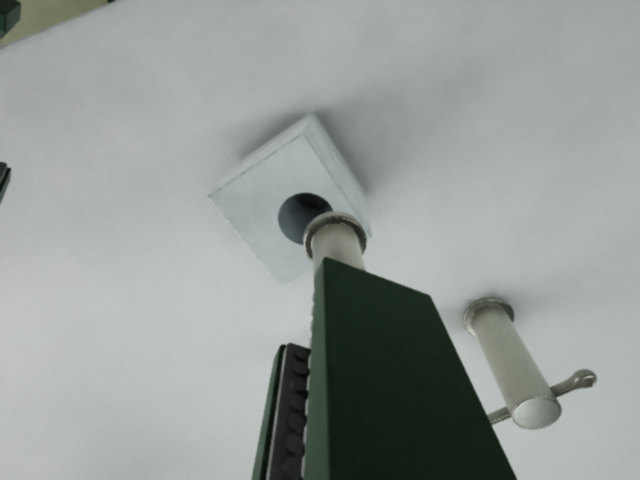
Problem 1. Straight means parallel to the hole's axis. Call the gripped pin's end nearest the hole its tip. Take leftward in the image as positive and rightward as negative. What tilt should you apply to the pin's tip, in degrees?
-6°
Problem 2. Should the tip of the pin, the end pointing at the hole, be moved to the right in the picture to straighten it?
Yes
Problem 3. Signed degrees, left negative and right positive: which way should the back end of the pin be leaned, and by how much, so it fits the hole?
-6°
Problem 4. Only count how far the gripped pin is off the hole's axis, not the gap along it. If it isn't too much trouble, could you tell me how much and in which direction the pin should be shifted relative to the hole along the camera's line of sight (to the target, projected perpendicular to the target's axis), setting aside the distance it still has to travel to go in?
9 mm away from the camera
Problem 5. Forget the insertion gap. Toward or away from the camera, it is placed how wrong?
Too much toward the camera
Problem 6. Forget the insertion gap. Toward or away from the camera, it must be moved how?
Away from the camera
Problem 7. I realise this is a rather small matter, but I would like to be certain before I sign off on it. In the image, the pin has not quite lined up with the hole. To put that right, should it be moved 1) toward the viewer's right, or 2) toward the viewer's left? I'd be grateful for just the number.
2
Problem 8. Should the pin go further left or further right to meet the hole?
left
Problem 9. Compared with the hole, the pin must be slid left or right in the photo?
Left
